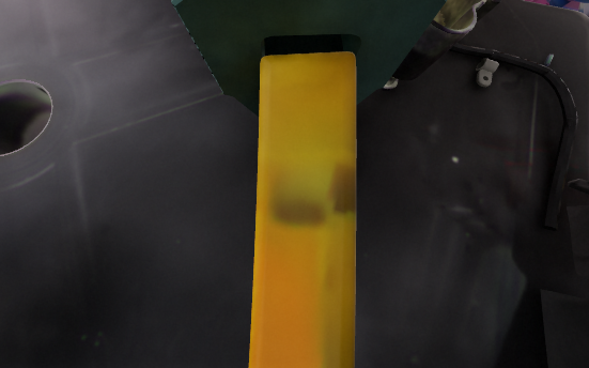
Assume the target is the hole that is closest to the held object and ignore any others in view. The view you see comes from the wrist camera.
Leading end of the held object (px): [309, 63]
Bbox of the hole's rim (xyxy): [257, 33, 365, 79]
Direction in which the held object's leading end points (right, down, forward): [0.05, -1.00, 0.08]
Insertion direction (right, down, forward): [-0.08, -0.96, 0.26]
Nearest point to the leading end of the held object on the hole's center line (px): [310, 67]
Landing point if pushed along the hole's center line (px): [308, 54]
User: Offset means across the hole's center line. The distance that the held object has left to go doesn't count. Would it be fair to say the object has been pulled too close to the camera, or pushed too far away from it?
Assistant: pulled
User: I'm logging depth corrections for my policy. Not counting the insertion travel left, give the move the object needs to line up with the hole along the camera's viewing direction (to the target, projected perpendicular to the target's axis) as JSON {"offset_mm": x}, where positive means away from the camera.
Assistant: {"offset_mm": 1.6}
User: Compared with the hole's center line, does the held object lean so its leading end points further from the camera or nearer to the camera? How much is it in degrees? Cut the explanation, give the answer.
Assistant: 9.7 degrees nearer
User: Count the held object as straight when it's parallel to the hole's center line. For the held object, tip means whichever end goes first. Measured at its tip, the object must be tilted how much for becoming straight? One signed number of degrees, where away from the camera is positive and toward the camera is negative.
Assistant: +9.7°
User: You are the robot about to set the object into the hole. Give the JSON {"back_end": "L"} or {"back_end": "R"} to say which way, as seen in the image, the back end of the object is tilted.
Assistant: {"back_end": "L"}
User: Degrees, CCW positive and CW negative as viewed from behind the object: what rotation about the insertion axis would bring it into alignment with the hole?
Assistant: -8.4°
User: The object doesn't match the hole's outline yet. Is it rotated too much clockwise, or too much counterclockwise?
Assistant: It's rotated too much counterclockwise.
